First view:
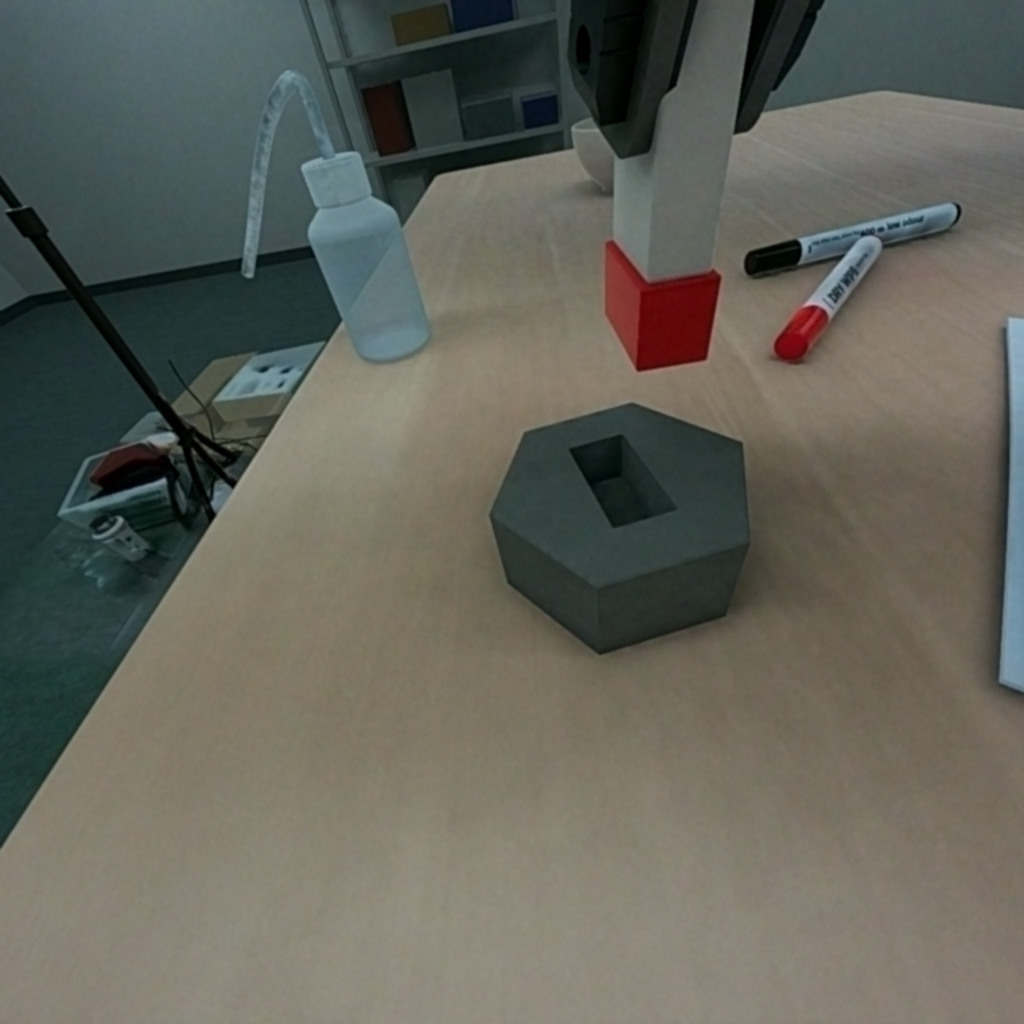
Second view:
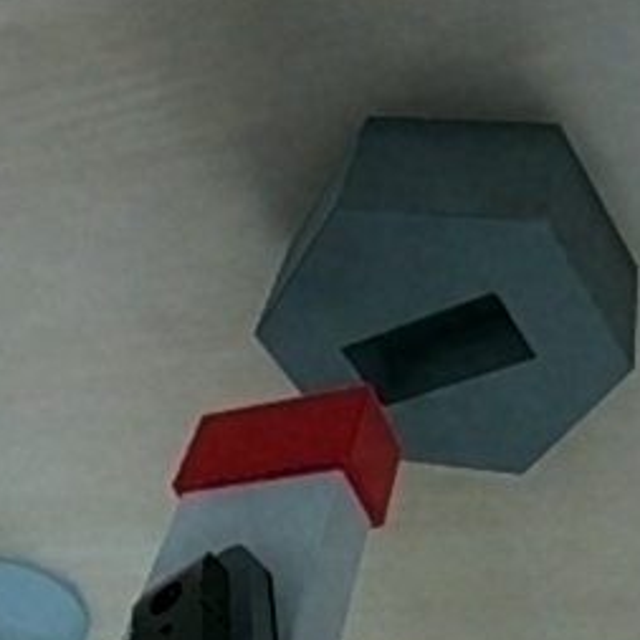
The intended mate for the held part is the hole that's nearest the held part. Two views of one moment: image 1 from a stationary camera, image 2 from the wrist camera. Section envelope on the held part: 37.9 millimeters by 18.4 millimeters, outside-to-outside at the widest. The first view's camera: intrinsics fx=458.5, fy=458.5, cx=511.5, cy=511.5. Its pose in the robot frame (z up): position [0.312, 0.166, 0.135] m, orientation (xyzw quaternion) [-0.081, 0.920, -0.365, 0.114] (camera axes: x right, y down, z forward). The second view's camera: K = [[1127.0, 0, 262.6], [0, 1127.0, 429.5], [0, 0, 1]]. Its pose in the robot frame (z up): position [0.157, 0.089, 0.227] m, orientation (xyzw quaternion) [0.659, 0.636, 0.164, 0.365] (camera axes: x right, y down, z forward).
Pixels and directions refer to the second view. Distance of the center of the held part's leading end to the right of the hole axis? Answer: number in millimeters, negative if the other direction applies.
-23
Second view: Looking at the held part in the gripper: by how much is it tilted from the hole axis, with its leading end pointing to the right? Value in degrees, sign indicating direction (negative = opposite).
0
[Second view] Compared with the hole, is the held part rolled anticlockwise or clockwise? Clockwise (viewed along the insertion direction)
clockwise
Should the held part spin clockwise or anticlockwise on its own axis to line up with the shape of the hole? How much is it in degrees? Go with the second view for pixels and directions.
9° anticlockwise
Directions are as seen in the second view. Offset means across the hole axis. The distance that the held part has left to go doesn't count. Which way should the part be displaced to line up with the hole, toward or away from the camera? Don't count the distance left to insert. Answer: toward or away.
away
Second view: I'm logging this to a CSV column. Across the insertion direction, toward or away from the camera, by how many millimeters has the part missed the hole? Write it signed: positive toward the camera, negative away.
1
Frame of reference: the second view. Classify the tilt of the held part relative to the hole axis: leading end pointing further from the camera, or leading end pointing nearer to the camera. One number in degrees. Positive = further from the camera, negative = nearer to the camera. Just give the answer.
1
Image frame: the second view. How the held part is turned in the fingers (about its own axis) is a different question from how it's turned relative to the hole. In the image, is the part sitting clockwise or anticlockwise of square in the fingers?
clockwise
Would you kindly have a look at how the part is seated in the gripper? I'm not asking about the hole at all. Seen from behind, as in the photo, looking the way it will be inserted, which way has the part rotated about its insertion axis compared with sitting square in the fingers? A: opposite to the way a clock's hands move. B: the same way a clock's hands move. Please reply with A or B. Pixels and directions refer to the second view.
B
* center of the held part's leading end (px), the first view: (650, 335)
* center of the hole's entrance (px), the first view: (618, 476)
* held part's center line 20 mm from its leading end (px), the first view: (656, 259)
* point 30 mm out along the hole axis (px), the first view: (619, 392)
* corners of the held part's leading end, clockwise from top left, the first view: (604, 314), (662, 304), (708, 361), (636, 373)
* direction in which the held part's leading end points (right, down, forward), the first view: [0.14, 0.69, 0.71]
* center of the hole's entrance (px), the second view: (435, 352)
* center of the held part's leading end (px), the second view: (300, 431)
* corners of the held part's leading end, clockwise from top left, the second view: (200, 413), (369, 381), (404, 449), (239, 475)
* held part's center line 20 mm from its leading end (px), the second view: (276, 503)
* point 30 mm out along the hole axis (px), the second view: (414, 448)
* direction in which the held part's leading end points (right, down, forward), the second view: [0.25, -0.68, 0.69]
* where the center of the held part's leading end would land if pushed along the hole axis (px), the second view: (335, 323)
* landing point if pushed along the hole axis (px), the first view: (644, 434)
